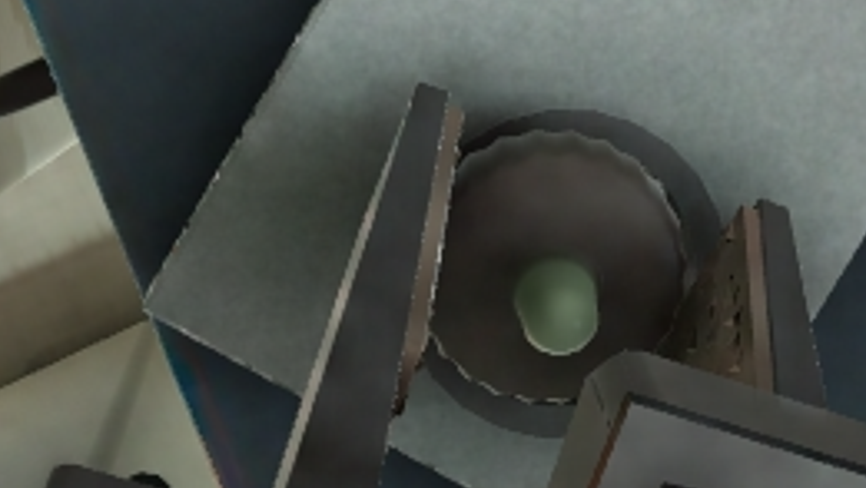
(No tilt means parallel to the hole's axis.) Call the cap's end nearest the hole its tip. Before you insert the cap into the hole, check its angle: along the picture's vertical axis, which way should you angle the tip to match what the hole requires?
Down
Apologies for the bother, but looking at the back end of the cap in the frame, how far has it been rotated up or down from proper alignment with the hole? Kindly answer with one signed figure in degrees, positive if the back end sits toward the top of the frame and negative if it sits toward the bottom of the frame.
-11.0°
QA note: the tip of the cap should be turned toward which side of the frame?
Left
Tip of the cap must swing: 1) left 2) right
1
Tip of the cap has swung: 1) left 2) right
2
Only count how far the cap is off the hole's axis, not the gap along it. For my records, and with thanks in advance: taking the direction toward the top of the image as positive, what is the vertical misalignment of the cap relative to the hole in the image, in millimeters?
+3.5 mm
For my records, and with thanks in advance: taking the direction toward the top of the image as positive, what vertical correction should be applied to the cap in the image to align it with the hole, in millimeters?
-3.5 mm
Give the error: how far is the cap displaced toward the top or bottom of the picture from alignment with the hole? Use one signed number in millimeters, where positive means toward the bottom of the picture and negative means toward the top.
-3.5 mm
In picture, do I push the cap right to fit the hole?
Yes
